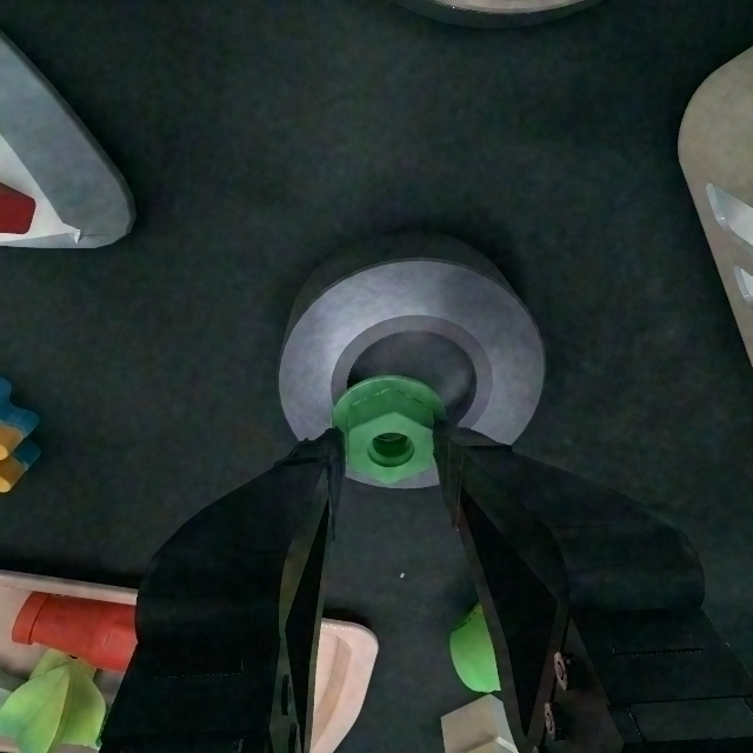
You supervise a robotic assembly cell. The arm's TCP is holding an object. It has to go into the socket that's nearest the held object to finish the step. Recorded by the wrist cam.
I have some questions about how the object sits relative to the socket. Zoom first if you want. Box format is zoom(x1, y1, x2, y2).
zoom(240, 240, 560, 560)
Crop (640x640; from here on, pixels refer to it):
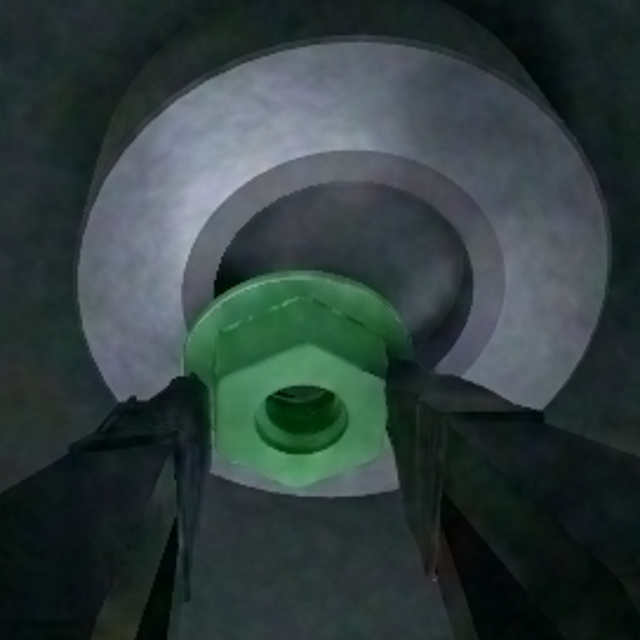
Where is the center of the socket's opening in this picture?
[343, 298]
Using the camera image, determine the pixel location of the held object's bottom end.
[297, 363]
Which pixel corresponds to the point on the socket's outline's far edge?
[356, 401]
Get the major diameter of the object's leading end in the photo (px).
231
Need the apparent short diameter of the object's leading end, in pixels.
178
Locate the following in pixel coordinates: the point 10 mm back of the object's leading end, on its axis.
[300, 408]
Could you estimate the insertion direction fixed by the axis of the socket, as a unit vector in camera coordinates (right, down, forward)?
[-0.04, -0.51, 0.86]
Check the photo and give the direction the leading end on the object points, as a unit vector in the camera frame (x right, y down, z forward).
[-0.03, -0.57, 0.82]
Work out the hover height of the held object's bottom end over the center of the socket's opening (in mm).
2.0
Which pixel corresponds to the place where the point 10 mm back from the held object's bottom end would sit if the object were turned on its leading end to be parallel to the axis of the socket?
[301, 405]
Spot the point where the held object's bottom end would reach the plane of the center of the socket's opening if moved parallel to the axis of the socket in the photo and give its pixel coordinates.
[296, 355]
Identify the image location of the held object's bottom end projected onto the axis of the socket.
[345, 306]
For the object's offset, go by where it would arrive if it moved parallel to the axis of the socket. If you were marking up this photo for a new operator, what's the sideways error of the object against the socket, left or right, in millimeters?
Left, 8.1 mm
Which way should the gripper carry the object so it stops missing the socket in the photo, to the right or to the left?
It should carry it to the right.
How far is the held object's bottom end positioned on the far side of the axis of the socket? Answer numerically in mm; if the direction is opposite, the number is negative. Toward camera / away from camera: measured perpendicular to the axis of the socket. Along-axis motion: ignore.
8.9
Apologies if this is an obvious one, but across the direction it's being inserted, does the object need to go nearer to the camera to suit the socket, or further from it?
nearer
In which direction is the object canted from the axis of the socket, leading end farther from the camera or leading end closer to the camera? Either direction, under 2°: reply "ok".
Closer
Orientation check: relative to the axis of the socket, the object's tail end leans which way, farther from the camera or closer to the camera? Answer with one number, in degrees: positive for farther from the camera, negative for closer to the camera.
4
